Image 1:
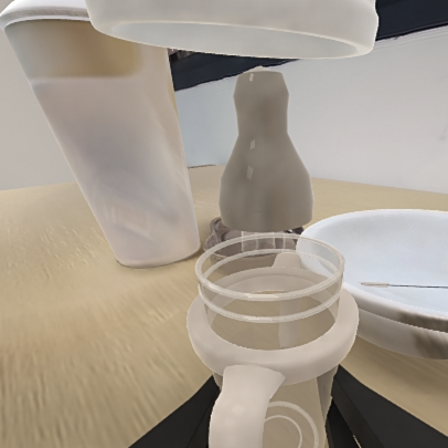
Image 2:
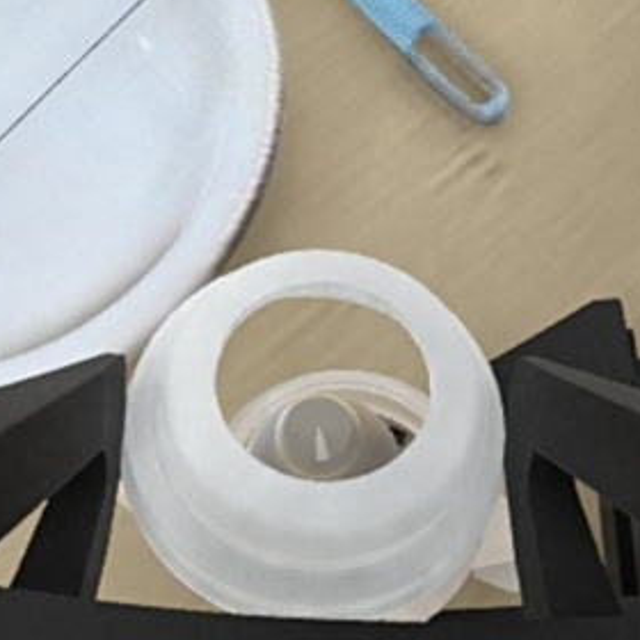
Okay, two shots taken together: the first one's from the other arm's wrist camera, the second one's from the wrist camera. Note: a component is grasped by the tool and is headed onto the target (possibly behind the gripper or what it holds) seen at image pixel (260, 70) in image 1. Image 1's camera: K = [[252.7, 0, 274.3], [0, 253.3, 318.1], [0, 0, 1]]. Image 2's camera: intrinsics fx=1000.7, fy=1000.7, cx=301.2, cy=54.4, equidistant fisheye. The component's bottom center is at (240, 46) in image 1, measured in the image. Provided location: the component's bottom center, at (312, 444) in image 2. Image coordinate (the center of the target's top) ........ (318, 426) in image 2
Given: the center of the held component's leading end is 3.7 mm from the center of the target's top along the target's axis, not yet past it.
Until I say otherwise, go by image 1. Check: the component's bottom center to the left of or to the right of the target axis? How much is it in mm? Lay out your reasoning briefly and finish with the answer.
Bottom at (240, 46), target at (260, 70)
Gap along the axis ≈ 3.7 mm
Pushed straight on, it lands at (242, 72)
Its miss has a component of 17.4 px left
Scale that way ≈ 4.81 px/mm
Offset = 17.4 / 4.81 = 3.6 mm
=> 3.6 mm left

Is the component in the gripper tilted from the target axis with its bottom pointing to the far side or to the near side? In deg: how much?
6 degrees to the far side

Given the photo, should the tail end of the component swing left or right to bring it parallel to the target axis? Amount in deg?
4 degrees left
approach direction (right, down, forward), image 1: [0.03, 0.80, 0.60]
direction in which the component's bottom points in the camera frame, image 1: [-0.05, 0.73, 0.68]
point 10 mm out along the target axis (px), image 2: (315, 406)
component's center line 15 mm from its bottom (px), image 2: (319, 405)
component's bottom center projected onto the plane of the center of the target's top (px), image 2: (313, 451)

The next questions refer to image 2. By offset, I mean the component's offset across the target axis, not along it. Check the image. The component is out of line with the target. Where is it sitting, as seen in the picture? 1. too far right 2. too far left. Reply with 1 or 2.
2

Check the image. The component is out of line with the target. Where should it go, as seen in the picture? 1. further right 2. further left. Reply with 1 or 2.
1

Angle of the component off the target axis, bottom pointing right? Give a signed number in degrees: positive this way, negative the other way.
-6
